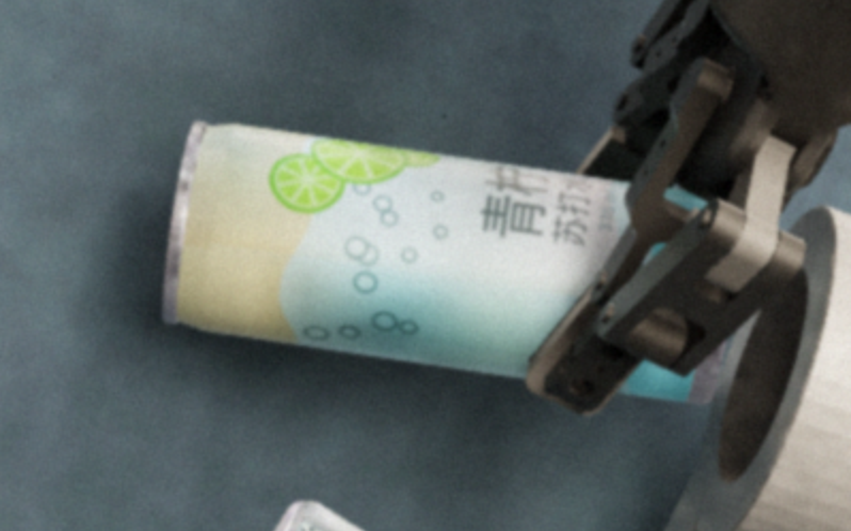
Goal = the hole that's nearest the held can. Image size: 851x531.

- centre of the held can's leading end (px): [724, 302]
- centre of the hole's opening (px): [762, 374]
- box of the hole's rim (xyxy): [718, 265, 808, 483]
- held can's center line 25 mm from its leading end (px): [631, 288]
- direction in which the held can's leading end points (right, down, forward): [0.99, 0.15, -0.02]
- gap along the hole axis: 9.1 mm
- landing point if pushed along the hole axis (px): [756, 313]

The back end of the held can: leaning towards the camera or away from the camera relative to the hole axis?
away

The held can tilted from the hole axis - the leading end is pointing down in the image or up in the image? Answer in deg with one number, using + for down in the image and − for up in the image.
-11

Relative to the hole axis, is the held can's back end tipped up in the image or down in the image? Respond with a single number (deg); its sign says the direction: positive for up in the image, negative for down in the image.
-11

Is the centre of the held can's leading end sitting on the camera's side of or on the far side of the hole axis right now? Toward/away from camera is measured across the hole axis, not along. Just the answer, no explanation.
far side
